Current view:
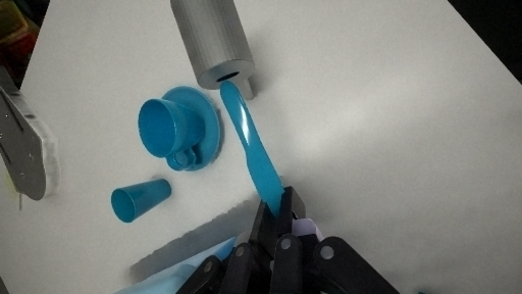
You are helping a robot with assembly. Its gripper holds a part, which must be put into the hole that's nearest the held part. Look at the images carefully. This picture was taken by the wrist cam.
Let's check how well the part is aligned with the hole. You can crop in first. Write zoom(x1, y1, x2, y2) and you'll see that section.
zoom(170, 20, 290, 140)
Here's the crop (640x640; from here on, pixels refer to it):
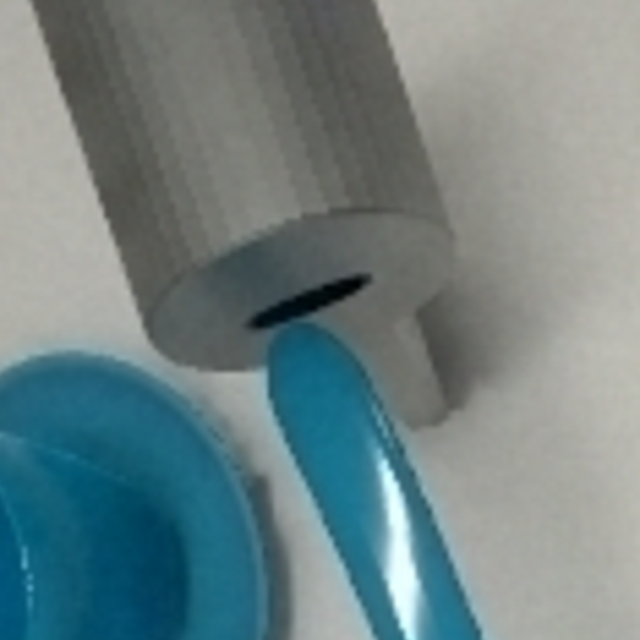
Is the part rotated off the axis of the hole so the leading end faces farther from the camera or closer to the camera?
Closer
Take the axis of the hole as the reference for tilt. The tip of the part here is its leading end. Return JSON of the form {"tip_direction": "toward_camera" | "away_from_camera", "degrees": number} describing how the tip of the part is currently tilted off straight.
{"tip_direction": "toward_camera", "degrees": 4}
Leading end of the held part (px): (289, 327)
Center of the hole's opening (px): (308, 302)
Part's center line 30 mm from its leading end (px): (398, 571)
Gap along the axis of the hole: 2.0 mm
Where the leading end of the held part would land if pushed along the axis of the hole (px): (283, 310)
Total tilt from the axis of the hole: 7°
